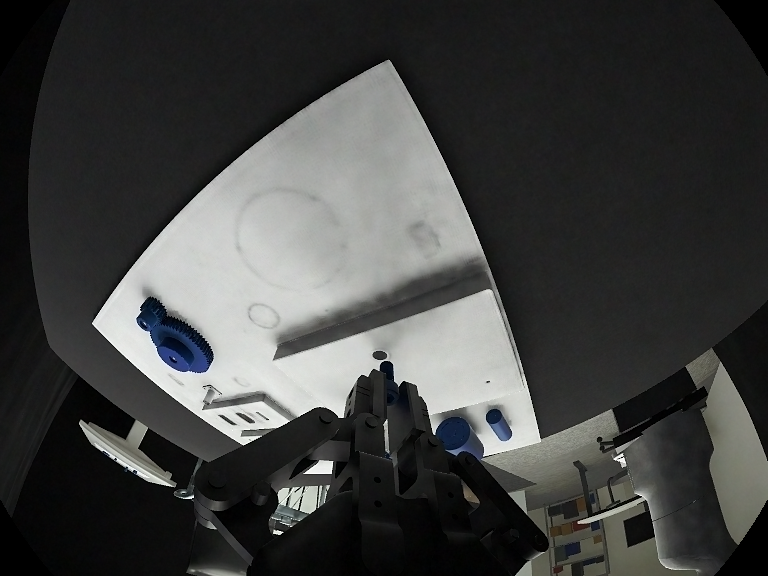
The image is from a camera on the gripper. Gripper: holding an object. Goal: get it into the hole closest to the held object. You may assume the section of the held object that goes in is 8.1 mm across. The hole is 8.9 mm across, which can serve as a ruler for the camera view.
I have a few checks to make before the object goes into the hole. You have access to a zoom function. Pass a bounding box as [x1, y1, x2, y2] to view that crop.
[350, 320, 450, 420]
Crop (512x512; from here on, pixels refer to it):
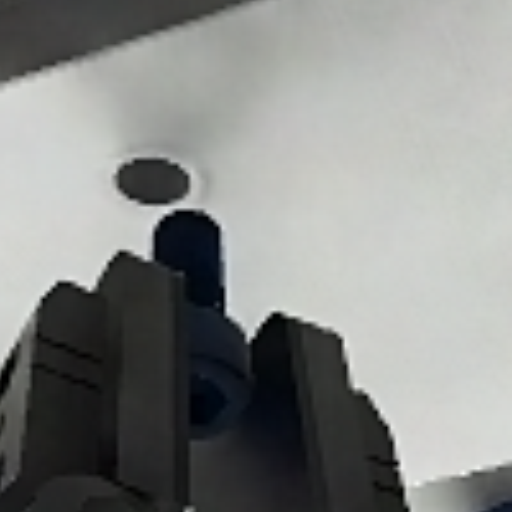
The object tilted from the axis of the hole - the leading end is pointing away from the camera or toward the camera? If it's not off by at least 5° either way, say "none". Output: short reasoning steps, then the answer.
If it were straight, the object would be seen about 53° from end-on
It's seen about 38° from end-on
Its tail end leans 53 - 38 = 15° toward the camera, so its leading end points away from the camera
Answer: Away
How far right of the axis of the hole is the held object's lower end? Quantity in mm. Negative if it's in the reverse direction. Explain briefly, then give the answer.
Leading end at (186, 234), hole at (152, 182)
Gap along the axis ≈ 7.1 mm
Pushed straight in, it lands at (190, 187)
Its miss has a component of 38.5 px right
Scale that way ≈ 8.44 px/mm
Offset = 38.5 / 8.44 = 4.6 mm
Answer: 4.6
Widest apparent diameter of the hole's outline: 76 px
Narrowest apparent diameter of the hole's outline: 47 px
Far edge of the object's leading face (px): (184, 261)
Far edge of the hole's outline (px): (150, 205)
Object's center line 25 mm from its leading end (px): (189, 380)
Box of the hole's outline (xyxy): [114, 158, 190, 205]
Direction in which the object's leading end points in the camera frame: [0.00, -0.39, 0.92]
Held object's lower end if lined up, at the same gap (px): (147, 229)
